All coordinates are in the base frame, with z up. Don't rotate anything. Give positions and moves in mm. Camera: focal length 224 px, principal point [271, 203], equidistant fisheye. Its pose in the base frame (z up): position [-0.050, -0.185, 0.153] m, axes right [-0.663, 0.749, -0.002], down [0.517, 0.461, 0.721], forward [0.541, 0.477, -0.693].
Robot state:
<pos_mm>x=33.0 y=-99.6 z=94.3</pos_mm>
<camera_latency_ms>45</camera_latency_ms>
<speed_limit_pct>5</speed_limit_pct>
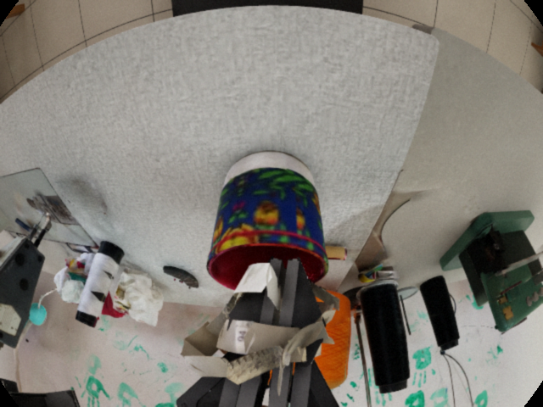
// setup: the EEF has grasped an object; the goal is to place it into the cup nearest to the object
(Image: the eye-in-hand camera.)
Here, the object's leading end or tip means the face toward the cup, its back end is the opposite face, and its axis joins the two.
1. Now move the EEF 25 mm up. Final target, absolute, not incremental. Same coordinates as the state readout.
x=33.0 y=-99.6 z=119.3
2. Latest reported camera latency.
45 ms
